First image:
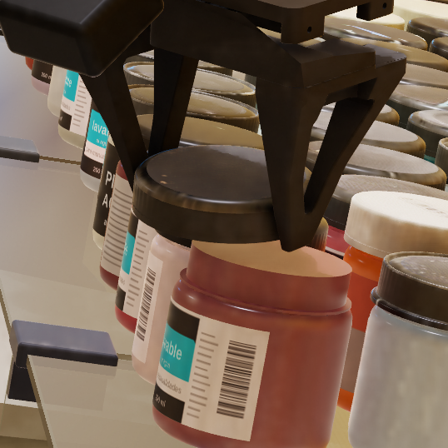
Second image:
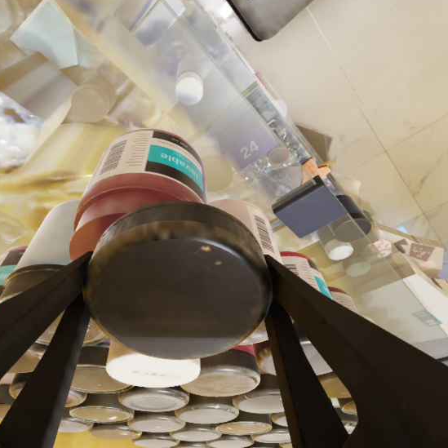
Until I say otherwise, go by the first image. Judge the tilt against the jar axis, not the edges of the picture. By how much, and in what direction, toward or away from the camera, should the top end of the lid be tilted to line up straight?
10° away from the camera

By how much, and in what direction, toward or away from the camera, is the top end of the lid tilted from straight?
10° toward the camera

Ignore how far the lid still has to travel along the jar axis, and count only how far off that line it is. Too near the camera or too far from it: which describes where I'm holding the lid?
Too far from it.

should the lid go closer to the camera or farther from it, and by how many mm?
closer to the camera, 4.4 mm

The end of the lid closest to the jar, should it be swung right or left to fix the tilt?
It should be swung left.

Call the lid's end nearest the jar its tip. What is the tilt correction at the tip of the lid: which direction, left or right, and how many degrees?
Left, 6°

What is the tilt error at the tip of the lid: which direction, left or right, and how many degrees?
Right, 6°

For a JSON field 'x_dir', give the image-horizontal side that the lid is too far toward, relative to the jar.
left
